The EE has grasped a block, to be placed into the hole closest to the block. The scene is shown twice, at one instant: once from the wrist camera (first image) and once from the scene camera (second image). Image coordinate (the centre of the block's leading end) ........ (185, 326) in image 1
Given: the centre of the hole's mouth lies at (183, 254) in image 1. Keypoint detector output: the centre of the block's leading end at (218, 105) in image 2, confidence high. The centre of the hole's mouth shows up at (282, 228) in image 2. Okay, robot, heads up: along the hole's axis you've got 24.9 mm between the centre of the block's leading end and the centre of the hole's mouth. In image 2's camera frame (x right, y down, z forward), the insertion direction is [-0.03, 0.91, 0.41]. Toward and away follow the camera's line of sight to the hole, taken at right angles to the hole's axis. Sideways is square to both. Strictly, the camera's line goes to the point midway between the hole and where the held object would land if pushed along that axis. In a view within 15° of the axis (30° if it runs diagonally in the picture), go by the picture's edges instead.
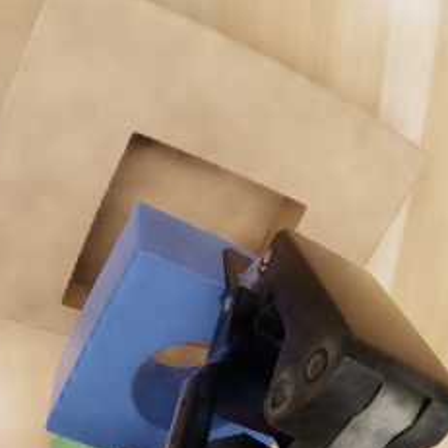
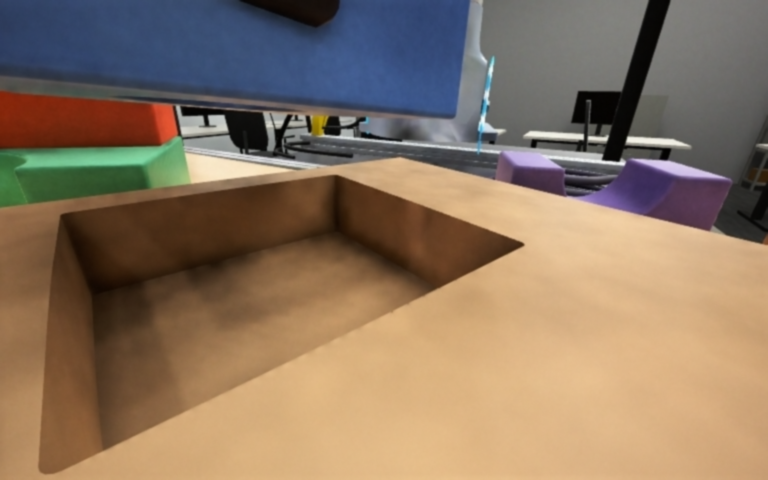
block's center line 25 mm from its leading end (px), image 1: (190, 367)
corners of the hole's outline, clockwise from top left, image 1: (132, 129), (309, 206), (223, 355), (59, 305)
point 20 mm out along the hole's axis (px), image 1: (192, 277)
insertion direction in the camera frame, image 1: [-0.17, -0.54, 0.82]
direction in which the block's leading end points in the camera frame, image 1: [-0.07, -0.56, 0.82]
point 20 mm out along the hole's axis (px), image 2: (273, 136)
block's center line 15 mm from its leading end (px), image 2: (211, 28)
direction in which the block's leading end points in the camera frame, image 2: [-0.06, 0.95, 0.32]
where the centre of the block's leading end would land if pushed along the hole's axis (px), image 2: (234, 210)
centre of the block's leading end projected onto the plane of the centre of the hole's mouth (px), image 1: (175, 294)
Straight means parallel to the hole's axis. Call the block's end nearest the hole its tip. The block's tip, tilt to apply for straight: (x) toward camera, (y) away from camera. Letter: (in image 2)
y
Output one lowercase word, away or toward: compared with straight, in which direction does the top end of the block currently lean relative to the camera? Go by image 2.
away
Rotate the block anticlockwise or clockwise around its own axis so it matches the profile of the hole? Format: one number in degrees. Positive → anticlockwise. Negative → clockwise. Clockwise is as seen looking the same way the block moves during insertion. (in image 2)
2
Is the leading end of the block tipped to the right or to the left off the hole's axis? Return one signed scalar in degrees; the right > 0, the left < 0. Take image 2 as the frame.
-4
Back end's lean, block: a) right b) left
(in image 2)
a
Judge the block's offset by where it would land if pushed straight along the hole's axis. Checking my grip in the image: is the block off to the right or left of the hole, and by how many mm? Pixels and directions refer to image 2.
Left, 10.2 mm
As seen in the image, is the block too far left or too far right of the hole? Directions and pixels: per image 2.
Too far left
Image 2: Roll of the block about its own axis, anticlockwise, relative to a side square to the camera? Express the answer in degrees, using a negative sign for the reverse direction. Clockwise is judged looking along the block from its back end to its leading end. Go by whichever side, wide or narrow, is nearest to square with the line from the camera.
13
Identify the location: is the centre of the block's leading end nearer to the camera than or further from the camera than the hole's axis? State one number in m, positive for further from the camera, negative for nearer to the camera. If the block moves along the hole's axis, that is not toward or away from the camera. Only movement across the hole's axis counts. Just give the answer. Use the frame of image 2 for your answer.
0.0151
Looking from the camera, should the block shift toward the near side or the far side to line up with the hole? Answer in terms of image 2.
Near side
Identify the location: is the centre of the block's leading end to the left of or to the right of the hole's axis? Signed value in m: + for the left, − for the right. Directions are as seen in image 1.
0.0082
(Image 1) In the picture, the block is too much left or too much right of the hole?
Too much left
